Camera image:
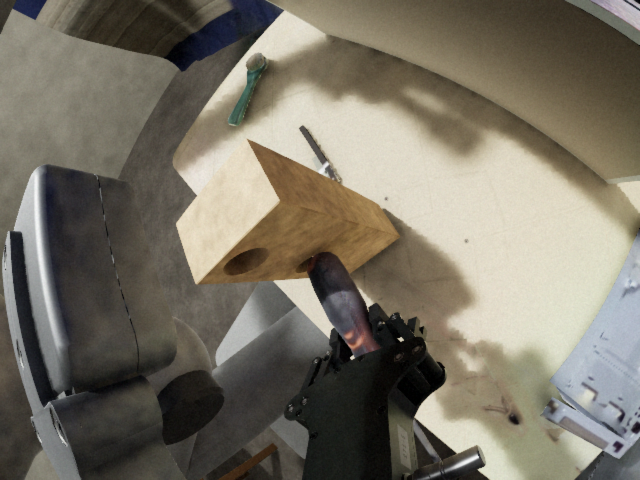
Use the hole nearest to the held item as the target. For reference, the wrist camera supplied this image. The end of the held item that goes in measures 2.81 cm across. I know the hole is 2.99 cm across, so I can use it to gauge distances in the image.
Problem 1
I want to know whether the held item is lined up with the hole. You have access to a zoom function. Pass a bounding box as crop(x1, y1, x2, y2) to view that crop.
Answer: crop(210, 170, 420, 380)
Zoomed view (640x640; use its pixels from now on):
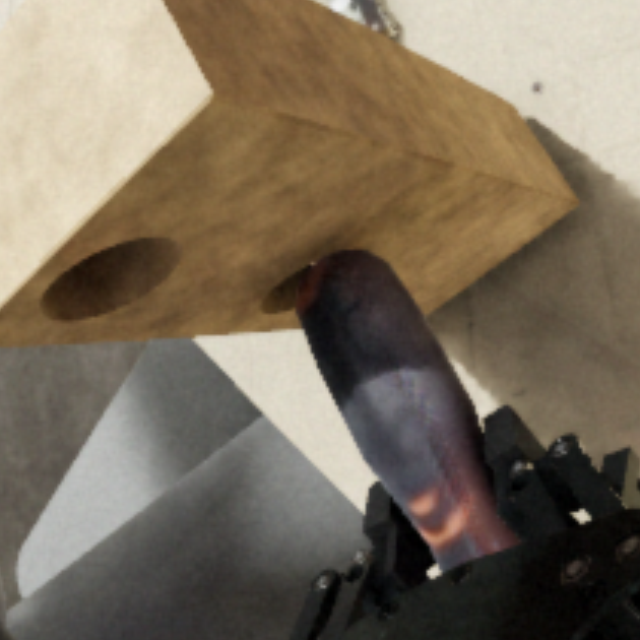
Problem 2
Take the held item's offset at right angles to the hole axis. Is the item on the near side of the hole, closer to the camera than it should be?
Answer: Yes
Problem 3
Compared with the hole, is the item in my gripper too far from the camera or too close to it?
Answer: It's too close to the camera.
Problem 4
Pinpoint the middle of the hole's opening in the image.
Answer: (312, 283)
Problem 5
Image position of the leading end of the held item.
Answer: (326, 260)
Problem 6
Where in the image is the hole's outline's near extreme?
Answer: (302, 267)
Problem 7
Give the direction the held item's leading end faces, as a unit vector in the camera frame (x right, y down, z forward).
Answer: [-0.46, -0.81, 0.36]
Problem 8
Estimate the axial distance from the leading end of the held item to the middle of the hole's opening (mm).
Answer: 0.9 mm
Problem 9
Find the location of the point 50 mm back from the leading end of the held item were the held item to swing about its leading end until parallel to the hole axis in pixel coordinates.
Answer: (429, 440)
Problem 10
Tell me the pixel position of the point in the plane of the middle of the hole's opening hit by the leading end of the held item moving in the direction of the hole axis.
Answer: (325, 257)
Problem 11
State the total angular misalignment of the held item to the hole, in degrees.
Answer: 1 degree
